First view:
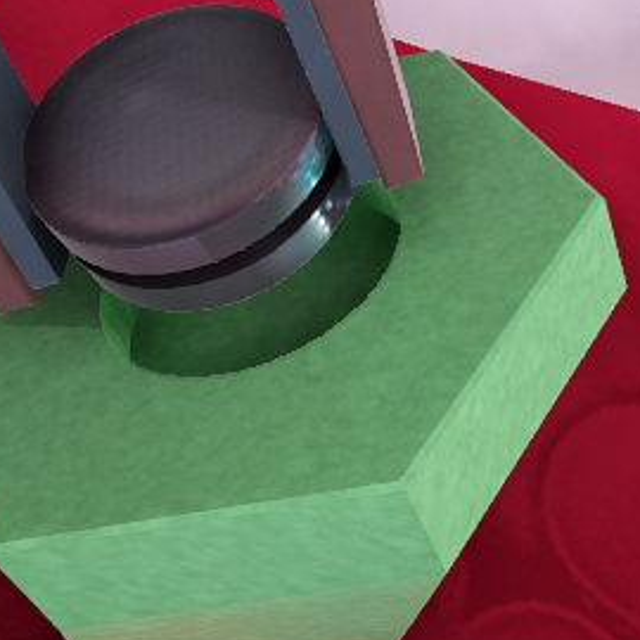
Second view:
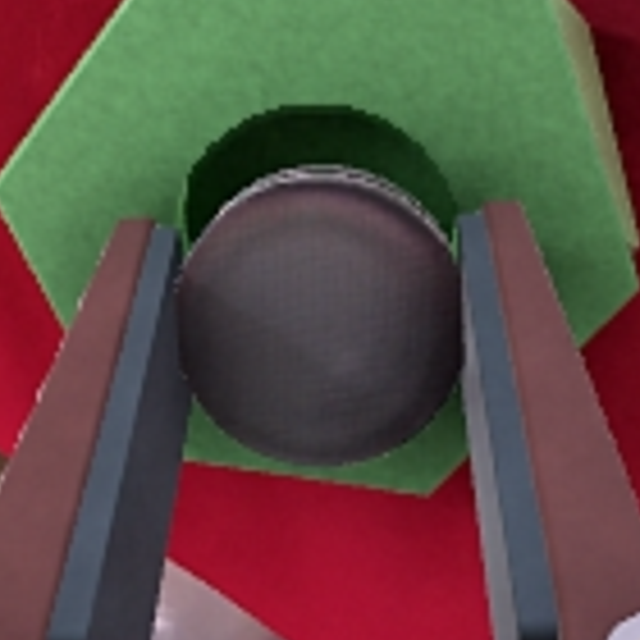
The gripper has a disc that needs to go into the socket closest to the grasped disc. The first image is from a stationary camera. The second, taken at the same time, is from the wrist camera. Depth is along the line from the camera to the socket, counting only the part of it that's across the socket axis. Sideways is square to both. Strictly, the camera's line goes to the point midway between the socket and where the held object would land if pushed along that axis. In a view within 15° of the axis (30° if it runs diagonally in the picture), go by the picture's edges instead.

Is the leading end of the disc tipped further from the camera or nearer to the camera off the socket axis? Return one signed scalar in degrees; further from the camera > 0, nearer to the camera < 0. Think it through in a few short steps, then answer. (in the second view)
If it were straight, the disc would be seen about 26° from end-on
It's seen about 13° from end-on
Its rear end leans 26 - 13 = 13° nearer to the camera, so its leading end points further from the camera
=> 13

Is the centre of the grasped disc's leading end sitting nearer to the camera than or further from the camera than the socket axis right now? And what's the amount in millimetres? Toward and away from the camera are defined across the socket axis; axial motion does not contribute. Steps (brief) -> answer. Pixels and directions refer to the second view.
The second view: leading end at [324, 301], socket at [316, 240]
The first view: leading end at [218, 188], socket at [250, 256]
Let g be the gap along the axis, d the offset away from the second view's camera, and s the offset to the right in the second view
s ≈ 1.7 mm
In the second view it looks 7.2 mm out along the axis: 0.4 g + 0.92 d - 0.01 s = 7.2
In the first view it looks 8.5 mm out along the axis: 0.79 g + 0.56 d + 0.25 s = 8.5
Solving: g = 6.7 mm, d = 4.9 mm
=> 4.9 mm further
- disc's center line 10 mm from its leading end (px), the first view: [182, 133]
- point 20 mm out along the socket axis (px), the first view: [178, 120]
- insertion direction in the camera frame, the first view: [0.18, 0.71, 0.68]
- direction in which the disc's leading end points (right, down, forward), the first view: [0.13, 0.55, 0.83]
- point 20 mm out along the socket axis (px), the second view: [308, 313]
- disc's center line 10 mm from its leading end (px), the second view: [320, 321]
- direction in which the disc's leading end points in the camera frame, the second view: [0.04, -0.21, 0.98]
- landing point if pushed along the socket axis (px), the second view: [326, 277]
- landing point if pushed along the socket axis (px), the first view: [241, 230]
